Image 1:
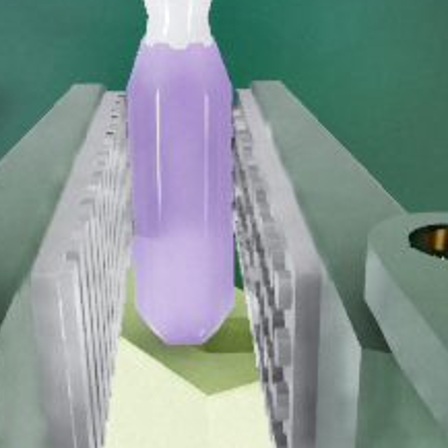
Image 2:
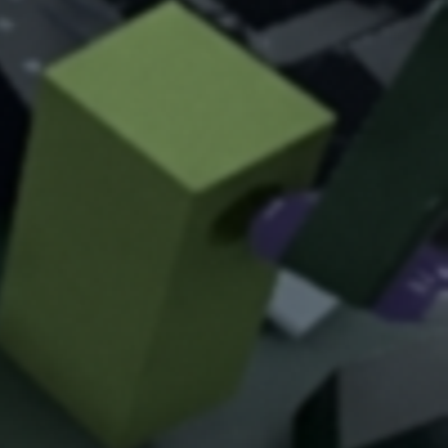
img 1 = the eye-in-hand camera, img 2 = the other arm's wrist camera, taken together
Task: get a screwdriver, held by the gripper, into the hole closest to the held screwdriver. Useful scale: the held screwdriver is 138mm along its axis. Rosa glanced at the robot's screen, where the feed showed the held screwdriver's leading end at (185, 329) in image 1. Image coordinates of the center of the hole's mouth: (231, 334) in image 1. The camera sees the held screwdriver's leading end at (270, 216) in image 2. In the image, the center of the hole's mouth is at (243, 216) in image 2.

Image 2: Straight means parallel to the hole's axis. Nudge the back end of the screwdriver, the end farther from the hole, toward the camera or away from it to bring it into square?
Away from it

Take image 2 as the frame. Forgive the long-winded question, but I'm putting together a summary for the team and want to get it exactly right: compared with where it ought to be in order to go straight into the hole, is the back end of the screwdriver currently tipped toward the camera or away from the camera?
Toward

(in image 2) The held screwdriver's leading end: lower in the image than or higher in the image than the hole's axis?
higher

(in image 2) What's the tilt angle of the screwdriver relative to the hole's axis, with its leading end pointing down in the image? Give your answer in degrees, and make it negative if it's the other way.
8

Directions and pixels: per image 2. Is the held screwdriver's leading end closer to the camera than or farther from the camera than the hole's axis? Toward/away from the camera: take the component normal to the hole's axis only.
farther

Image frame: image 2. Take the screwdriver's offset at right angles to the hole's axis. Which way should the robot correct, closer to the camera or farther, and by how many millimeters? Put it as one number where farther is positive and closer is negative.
-7.2 mm
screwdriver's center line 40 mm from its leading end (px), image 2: (416, 287)
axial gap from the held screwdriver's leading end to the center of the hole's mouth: 0.09 cm
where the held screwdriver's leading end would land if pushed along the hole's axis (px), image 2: (268, 214)
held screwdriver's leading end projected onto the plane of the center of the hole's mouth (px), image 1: (185, 334)

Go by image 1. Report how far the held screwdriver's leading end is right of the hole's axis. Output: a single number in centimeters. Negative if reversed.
-0.78

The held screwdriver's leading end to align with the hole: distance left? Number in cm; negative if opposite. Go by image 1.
-0.78
